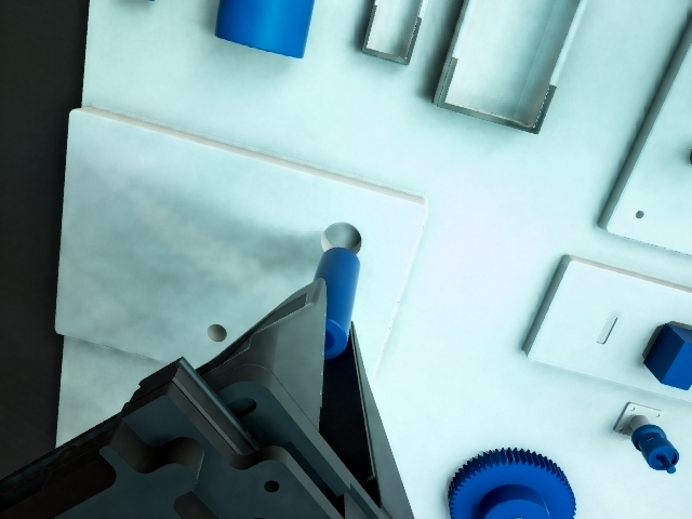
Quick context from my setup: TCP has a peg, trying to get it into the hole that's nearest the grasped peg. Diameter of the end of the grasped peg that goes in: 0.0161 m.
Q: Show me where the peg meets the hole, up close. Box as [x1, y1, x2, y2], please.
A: [270, 220, 410, 360]
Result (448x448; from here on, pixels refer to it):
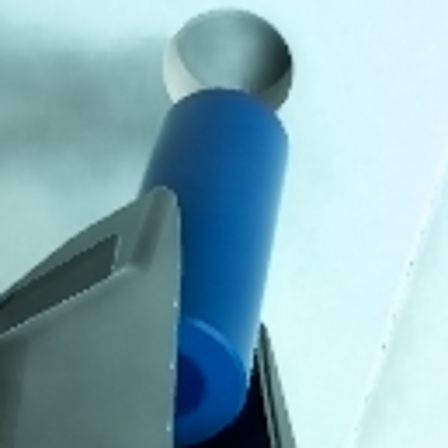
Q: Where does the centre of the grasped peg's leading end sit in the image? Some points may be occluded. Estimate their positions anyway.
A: (223, 145)
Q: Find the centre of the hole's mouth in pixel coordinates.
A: (228, 70)
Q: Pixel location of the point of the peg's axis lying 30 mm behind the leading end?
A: (189, 275)
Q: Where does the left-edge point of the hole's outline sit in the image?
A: (165, 55)
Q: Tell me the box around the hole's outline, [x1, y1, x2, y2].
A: [164, 9, 292, 130]
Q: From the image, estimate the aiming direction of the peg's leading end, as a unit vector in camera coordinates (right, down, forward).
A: [0.11, -0.45, 0.89]
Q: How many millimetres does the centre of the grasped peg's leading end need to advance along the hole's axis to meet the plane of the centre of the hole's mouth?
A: 19 mm
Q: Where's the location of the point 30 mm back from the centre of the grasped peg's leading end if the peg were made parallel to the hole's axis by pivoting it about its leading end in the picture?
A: (199, 247)
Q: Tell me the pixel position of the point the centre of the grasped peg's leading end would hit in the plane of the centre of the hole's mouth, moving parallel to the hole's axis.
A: (236, 94)
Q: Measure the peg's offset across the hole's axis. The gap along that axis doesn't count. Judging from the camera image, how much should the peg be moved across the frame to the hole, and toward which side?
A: 2 mm toward the left
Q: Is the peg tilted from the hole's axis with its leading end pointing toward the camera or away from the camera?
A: toward
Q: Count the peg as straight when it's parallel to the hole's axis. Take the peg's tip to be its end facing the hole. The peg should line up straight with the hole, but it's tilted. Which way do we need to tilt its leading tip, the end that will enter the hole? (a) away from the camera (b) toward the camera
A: a
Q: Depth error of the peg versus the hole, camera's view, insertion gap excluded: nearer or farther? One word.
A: farther
